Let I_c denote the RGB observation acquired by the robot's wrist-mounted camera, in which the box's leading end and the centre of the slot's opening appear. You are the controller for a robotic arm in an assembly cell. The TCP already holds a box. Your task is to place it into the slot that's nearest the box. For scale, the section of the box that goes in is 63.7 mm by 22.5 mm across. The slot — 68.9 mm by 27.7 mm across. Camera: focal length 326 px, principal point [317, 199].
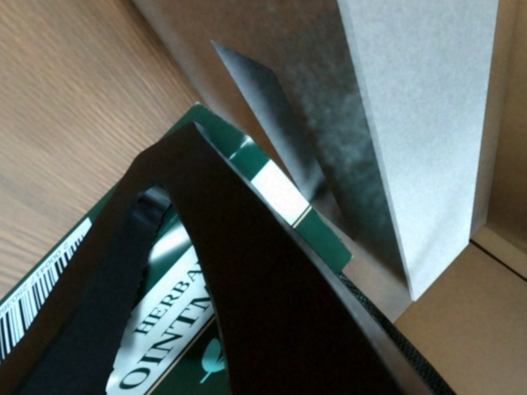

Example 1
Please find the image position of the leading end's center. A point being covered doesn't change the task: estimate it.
[293, 192]

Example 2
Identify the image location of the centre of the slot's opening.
[297, 161]

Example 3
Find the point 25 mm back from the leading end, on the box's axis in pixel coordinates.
[231, 263]

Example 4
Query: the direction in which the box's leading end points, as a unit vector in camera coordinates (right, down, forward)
[0.65, -0.75, 0.13]

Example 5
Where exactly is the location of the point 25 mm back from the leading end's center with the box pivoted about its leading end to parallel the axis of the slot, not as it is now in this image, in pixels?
[222, 256]

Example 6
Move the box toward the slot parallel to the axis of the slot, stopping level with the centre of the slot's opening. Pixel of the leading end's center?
[312, 175]

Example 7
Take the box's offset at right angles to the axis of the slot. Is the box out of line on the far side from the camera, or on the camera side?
On the camera side, 3.0 mm.

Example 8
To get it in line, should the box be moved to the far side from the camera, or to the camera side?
To the far side from the camera, 3.0 mm.

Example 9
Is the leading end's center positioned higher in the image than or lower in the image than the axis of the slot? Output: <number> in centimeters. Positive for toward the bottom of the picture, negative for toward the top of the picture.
0.60

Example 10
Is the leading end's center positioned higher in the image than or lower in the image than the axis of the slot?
lower

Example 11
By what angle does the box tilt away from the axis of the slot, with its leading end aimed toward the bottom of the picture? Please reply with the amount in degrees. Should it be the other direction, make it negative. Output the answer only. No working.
-7

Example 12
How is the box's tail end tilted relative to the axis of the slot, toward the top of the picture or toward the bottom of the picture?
down

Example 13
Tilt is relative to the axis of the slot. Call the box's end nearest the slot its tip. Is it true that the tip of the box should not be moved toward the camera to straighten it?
Yes

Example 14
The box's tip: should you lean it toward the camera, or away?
away
